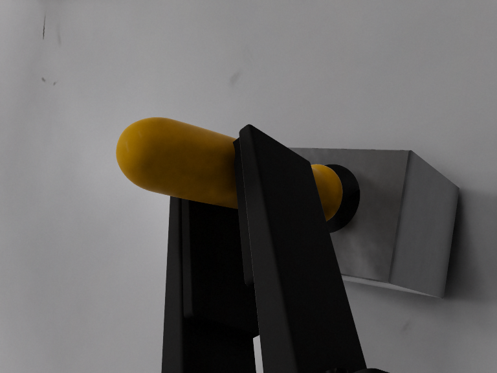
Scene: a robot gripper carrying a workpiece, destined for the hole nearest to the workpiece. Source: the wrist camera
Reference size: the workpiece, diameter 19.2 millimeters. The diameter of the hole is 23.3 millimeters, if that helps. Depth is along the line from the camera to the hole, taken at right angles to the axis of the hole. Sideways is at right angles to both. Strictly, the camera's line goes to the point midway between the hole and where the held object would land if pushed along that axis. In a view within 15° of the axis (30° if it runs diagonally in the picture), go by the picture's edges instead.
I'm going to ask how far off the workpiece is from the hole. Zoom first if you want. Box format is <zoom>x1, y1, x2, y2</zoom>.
<zoom>170, 60, 420, 310</zoom>
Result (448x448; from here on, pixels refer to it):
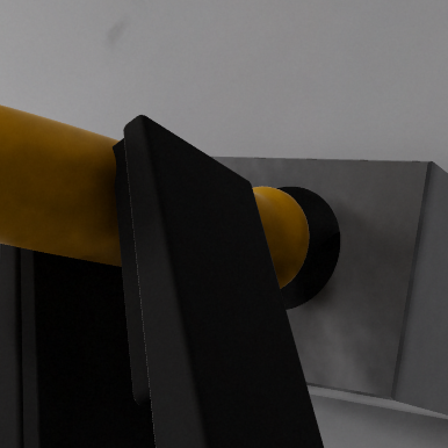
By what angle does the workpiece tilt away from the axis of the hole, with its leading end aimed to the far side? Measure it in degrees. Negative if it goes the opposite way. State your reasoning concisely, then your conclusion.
If it were straight, the workpiece would be seen about 33° from end-on
It's seen about 35° from end-on
Its rear end leans 35 - 33 = 2° to the far side, so its leading end points to the near side
=> -2
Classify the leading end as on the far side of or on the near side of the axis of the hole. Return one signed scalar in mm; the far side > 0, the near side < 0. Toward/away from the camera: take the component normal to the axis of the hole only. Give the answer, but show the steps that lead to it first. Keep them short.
Leading end at (266, 242), hole at (281, 247)
Gap along the axis ≈ 5.3 mm
Pushed straight in, it lands at (280, 248)
Its miss has a component of 0.6 px to the far side
Scale that way ≈ 4.68 px/mm
Offset = 0.6 / 4.68 = 0.1 mm
=> 0.1
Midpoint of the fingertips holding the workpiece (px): (125, 204)
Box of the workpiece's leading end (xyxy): [223, 189, 312, 295]
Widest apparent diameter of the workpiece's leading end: 107 px
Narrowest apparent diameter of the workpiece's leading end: 88 px
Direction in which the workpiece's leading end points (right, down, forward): [0.66, 0.15, 0.74]
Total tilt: 6°
